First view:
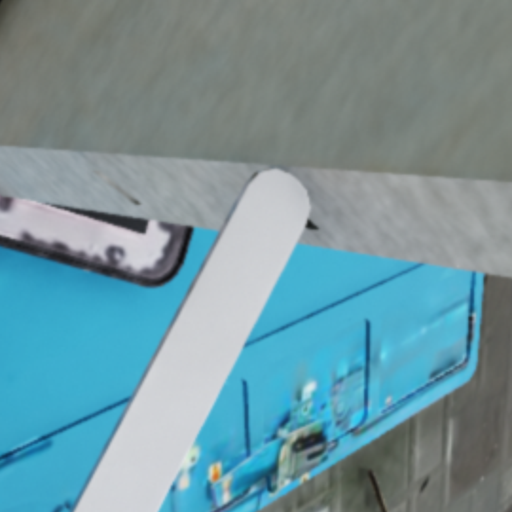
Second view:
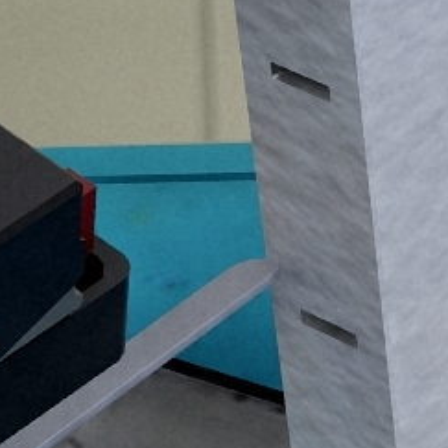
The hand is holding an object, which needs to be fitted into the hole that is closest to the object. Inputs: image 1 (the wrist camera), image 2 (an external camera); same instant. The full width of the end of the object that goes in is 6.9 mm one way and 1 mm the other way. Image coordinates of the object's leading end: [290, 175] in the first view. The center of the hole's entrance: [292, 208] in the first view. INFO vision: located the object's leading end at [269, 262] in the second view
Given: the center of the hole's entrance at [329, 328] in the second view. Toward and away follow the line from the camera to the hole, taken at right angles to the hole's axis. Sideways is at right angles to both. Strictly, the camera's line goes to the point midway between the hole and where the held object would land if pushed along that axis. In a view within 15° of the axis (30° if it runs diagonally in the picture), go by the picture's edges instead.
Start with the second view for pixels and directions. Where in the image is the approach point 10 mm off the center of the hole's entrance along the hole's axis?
[262, 377]

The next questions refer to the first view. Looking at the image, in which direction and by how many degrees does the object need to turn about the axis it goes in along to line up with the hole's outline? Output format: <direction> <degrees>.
clockwise 17

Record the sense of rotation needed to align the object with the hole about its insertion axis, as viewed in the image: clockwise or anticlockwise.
clockwise

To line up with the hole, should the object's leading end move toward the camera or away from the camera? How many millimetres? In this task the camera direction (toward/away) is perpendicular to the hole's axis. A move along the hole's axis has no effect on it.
Away, 9 mm

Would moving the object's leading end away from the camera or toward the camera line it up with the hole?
Away

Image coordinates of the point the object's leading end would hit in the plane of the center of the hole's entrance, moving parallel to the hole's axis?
[293, 171]

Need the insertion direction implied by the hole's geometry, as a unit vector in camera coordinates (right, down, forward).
[0.46, -0.88, 0.11]

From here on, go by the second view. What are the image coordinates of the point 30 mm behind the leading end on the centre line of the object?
[61, 414]

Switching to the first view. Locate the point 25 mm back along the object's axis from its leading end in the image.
[159, 426]

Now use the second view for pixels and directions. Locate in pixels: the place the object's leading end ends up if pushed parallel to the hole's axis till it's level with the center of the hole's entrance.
[272, 260]

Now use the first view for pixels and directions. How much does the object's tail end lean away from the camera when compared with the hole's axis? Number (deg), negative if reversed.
1

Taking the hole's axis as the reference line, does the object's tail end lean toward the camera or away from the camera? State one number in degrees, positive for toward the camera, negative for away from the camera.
-1

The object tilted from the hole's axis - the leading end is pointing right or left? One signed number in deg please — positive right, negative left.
0
